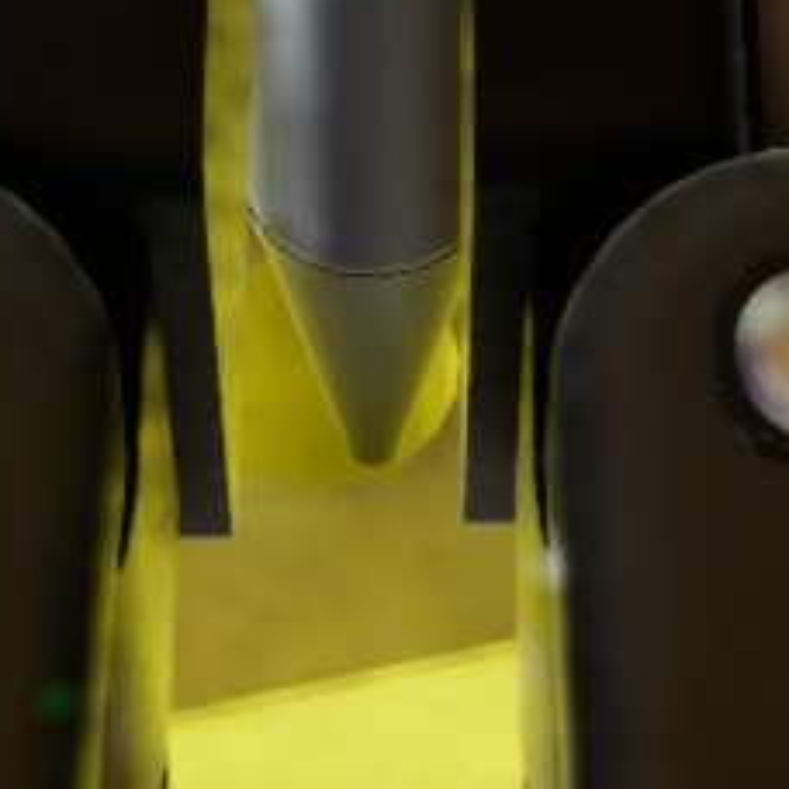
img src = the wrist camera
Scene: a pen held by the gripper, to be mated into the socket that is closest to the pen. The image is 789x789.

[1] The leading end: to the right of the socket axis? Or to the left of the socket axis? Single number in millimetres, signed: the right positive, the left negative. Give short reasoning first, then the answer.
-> Leading end at (373, 441), socket at (316, 366)
Gap along the axis ≈ 3.3 mm
Pushed straight in, it lands at (373, 484)
Its miss has a component of 57.5 px to the right
Scale that way ≈ 23.0 px/mm
Offset = 57.5 / 23.0 = 2.5 mm
Final answer: +2.5
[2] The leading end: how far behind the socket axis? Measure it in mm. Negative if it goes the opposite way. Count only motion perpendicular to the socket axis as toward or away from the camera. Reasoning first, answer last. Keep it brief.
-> Leading end at (373, 441), socket at (316, 366)
Gap along the axis ≈ 3.3 mm
Pushed straight in, it lands at (373, 484)
Its miss has a component of 118.1 px toward the viewer
Scale that way ≈ 19.24 px/mm
Offset = 118.1 / 19.24 = 6.1 mm
Final answer: -6.1
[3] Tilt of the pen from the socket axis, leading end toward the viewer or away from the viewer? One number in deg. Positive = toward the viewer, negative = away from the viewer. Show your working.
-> Leading end at (373, 441)
20 mm back along its center line: (371, 157)
If it were straight, that would be at (377, 153)
The difference has a component of 3.9 px toward the viewer
At about 20.44 px/mm, that's 3.9 / 20.44 = 0.2 mm
Its tail end leans asin(0.2 / 20) = 1° that way, so its leading end points away from the viewer
Final answer: -1
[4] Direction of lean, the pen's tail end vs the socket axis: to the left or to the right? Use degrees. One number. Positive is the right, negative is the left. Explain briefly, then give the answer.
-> Leading end at (373, 441)
20 mm back along its center line: (371, 157)
If it were straight, that would be at (377, 153)
The difference has a component of 5.7 px to the left
At about 25.87 px/mm, that's 5.7 / 25.87 = 0.2 mm
Its tail end leans asin(0.2 / 20) = 1° that way, so its leading end points to the right
Final answer: -1
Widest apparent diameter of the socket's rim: 286 px
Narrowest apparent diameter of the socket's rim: 234 px
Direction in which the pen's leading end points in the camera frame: [-0.07, 0.68, 0.73]
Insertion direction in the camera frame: [-0.08, 0.68, 0.73]
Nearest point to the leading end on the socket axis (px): (315, 324)
